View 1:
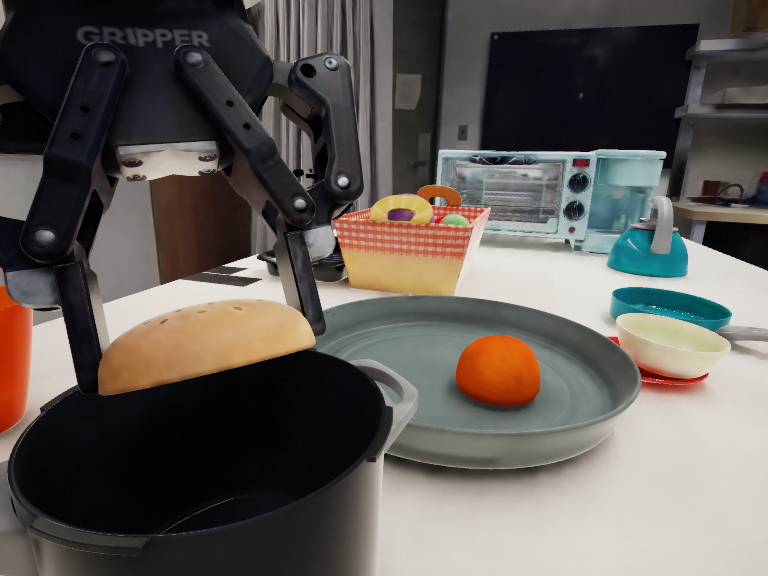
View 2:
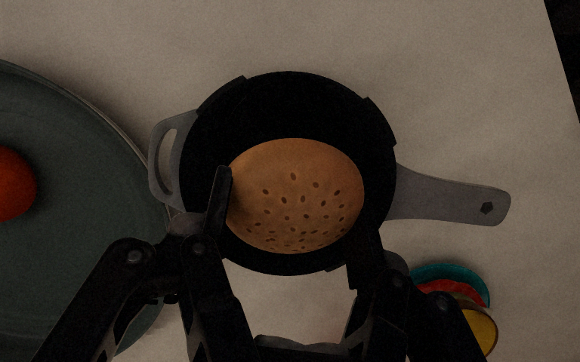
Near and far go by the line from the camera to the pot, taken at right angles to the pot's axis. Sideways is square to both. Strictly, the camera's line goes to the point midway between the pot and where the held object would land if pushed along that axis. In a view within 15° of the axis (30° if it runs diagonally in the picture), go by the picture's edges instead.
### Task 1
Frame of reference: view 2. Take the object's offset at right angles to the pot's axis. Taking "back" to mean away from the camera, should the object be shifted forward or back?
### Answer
back
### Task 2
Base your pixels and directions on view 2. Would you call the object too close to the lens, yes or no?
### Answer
Yes
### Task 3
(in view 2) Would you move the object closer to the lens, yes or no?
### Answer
No
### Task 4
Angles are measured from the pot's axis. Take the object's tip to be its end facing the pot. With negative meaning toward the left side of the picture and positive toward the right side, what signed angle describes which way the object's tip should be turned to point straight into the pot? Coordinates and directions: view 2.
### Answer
-4°
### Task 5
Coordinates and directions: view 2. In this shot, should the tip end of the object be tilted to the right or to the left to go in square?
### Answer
It should be tilted to the left.
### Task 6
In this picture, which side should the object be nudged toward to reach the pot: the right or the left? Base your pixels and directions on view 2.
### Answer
It should be nudged toward the left.
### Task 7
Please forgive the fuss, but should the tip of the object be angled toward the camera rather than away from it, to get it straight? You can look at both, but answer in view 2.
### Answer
No
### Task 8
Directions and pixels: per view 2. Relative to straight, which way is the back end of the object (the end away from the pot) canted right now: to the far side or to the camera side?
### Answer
Far side
